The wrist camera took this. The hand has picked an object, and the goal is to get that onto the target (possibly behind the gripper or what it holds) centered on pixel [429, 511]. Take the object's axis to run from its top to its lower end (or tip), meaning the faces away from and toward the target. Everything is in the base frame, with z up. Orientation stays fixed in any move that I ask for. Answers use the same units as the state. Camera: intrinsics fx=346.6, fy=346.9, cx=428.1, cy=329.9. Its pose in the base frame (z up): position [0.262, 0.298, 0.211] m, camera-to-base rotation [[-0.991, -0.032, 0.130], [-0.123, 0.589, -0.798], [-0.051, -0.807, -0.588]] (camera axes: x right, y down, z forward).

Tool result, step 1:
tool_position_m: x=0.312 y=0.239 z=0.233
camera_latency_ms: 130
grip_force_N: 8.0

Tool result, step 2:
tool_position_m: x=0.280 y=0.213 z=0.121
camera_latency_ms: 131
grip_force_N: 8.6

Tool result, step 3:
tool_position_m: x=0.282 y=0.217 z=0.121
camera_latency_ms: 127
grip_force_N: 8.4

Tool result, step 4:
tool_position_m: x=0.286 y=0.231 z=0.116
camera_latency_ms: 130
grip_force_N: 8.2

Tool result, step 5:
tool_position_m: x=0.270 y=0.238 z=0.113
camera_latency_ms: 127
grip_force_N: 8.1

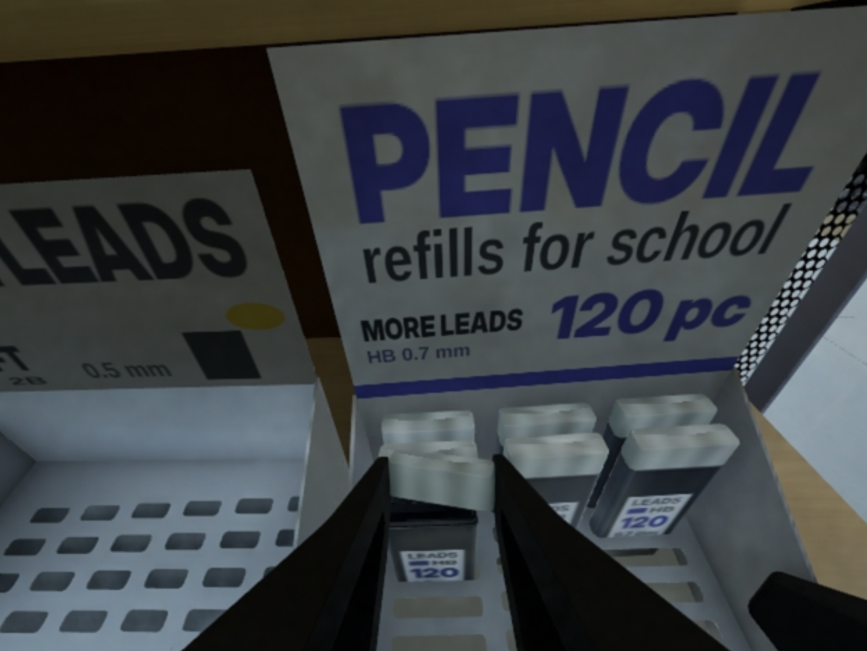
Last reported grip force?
8.1 N
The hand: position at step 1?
x=0.312 y=0.239 z=0.233
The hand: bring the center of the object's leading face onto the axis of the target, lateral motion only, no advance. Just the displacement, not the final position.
x=0.005 y=-0.001 z=0.000
